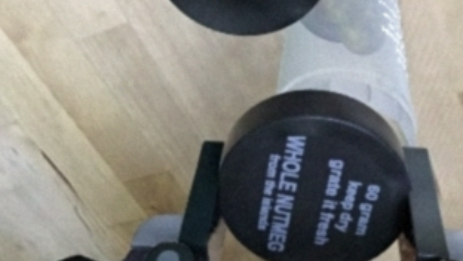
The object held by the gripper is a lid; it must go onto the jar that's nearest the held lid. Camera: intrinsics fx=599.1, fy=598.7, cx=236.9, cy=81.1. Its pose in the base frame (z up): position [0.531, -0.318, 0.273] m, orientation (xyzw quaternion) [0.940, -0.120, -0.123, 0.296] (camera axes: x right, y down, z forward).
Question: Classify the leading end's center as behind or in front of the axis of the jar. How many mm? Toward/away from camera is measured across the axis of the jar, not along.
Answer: 10.3 mm in front
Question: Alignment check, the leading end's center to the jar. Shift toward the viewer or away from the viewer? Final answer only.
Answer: Away
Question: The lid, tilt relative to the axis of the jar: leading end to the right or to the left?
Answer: Left
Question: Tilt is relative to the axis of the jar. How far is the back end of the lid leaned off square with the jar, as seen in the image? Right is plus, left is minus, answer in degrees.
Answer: 3°
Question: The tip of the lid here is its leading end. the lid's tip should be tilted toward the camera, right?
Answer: yes
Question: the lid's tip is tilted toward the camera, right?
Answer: no
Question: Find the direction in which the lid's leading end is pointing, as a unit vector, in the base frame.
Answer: [-0.09, -0.14, -0.99]
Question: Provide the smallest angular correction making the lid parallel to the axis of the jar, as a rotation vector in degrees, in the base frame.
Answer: [8, -5, 0]
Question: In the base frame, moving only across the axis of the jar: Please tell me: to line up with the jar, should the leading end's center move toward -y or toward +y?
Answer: -y
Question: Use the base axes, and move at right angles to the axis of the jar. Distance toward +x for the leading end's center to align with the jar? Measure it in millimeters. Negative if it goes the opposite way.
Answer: 4.9
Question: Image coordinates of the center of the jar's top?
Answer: (340, 153)
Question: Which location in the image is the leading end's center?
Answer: (311, 170)
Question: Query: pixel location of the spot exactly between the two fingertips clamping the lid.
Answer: (312, 161)
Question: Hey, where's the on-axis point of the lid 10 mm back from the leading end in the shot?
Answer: (311, 192)
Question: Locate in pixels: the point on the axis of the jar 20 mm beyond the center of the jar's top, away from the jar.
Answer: (338, 201)
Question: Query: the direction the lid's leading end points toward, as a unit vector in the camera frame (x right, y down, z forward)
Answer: [0.11, -0.45, 0.89]
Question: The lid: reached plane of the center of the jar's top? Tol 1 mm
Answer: No
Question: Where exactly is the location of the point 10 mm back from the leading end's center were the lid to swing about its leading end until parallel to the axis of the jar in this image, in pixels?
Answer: (309, 196)
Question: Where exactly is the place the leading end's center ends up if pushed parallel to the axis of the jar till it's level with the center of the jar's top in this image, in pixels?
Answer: (315, 126)
